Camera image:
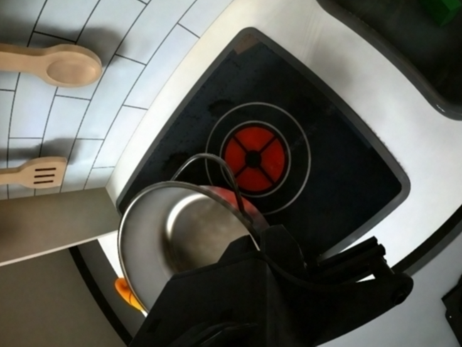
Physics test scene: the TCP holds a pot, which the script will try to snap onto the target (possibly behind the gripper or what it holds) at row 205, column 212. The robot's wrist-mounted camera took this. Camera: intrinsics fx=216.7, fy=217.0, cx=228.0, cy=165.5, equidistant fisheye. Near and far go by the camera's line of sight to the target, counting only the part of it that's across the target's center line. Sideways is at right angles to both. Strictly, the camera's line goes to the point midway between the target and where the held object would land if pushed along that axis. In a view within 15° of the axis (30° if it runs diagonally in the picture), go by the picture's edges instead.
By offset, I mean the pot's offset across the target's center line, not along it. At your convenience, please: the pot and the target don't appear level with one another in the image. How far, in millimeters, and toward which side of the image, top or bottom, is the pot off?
Toward the bottom, 34 mm
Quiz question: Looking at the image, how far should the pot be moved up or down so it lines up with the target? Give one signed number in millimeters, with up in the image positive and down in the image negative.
+34 mm
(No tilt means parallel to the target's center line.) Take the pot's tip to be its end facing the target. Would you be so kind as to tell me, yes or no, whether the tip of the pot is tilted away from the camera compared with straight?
Yes
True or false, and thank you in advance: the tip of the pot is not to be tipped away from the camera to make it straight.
True
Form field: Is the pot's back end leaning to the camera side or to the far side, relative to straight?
The back end leans 6.8° to the camera side.
